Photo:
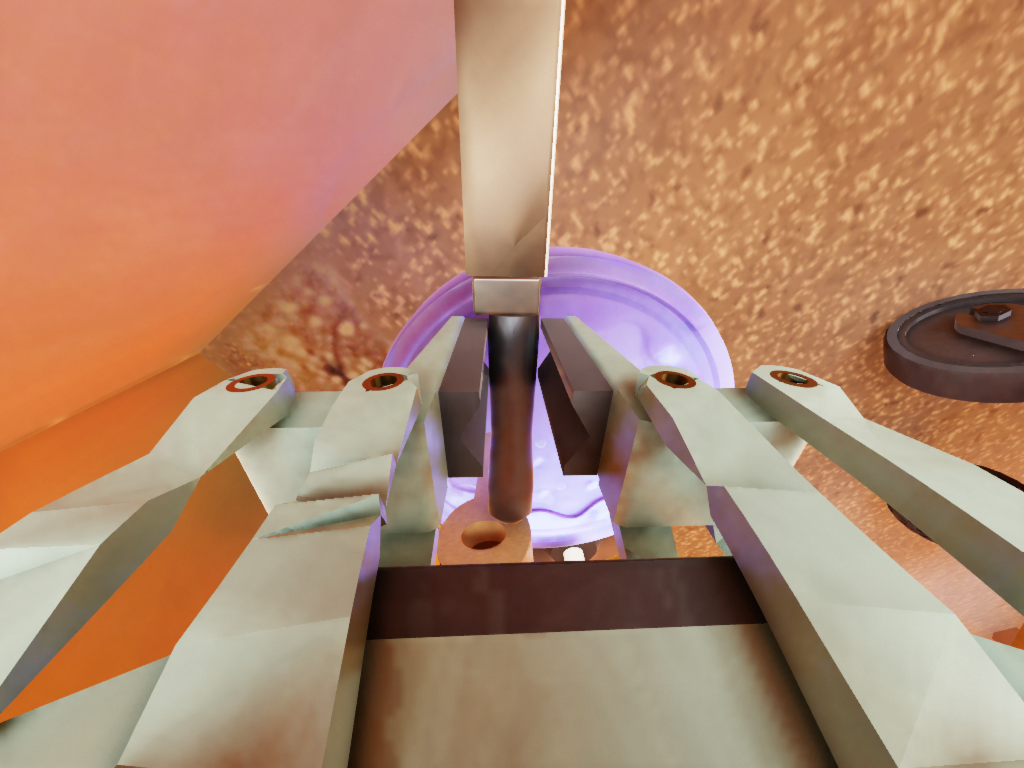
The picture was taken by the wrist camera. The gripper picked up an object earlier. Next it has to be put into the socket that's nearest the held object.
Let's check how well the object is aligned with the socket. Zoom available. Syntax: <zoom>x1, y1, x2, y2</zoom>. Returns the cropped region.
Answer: <zoom>420, 390, 600, 570</zoom>
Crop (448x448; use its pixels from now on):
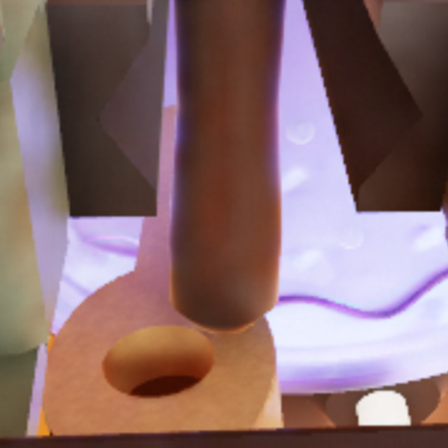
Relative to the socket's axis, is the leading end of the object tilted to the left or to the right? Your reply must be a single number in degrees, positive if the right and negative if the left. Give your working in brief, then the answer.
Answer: Leading end at (223, 320)
50 mm back along its center line: (228, 93)
If it were straight, that would be at (194, 106)
The difference has a component of 36.7 px to the right
At about 6.73 px/mm, that's 36.7 / 6.73 = 5.5 mm
Its back end leans asin(5.5 / 50) = 6° that way, so its leading end points to the left
=> -6
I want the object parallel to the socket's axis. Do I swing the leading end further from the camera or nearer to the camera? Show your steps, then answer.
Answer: Leading end at (223, 320)
50 mm back along its center line: (228, 93)
If it were straight, that would be at (194, 106)
The difference has a component of 7.9 px further from the camera
At about 4.34 px/mm, that's 7.9 / 4.34 = 1.8 mm
Its back end leans asin(1.8 / 50) = 2° that way, so its leading end points nearer to the camera
=> further
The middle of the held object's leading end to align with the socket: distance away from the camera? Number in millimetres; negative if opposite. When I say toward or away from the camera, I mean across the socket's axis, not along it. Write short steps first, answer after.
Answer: Leading end at (223, 320), socket at (158, 359)
Gap along the axis ≈ 2.6 mm
Pushed straight in, it lands at (225, 329)
Its miss has a component of 14.4 px further from the camera
Scale that way ≈ 5.06 px/mm
Offset = 14.4 / 5.06 = 2.8 mm
=> -2.8
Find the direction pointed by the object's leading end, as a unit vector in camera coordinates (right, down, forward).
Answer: [-0.02, 0.89, 0.46]
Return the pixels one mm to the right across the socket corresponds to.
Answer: 5.7
